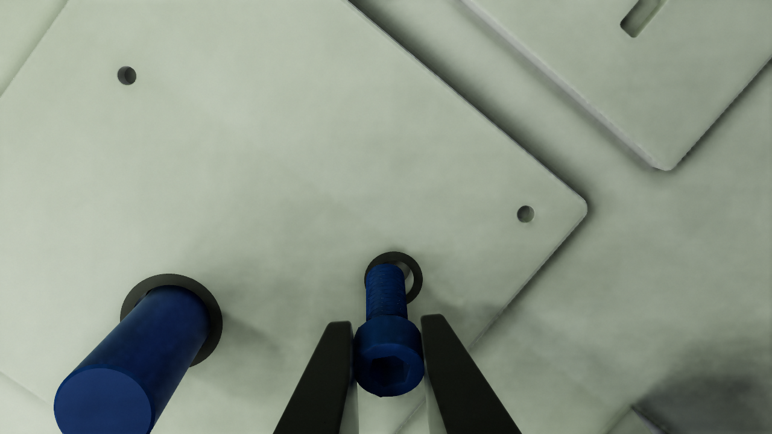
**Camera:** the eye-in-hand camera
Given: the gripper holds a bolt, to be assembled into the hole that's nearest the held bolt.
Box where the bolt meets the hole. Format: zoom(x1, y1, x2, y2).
zoom(280, 230, 470, 420)
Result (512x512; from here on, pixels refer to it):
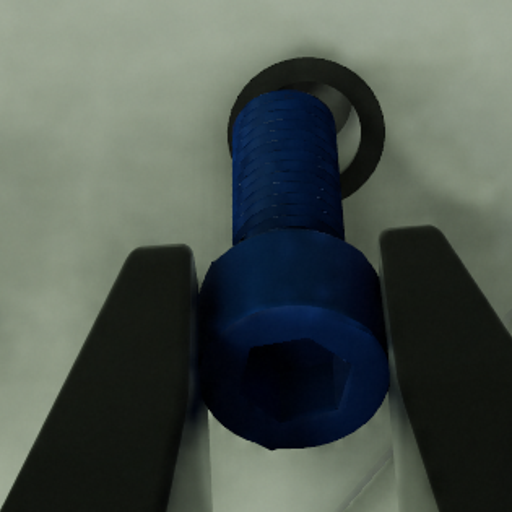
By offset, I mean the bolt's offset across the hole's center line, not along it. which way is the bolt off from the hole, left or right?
left
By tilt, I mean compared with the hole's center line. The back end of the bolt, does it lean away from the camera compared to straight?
Yes
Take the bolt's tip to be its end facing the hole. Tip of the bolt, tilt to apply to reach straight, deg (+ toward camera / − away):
-18°
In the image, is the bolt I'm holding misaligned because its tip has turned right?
Yes
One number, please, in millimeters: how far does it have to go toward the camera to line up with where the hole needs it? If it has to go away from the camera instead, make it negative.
-2 mm
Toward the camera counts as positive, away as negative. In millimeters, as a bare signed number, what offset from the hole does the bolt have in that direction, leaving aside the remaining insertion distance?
2
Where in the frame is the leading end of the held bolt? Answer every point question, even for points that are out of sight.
(284, 128)
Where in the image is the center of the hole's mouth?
(306, 134)
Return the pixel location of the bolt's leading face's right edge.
(335, 122)
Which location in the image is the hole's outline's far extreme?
(313, 185)
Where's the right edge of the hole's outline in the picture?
(360, 126)
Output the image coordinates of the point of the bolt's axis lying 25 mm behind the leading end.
(293, 345)
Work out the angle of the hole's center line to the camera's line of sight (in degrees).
17 deg
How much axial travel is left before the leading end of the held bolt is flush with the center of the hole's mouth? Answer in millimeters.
5 mm
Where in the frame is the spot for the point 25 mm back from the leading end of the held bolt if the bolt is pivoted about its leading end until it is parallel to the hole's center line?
(297, 239)
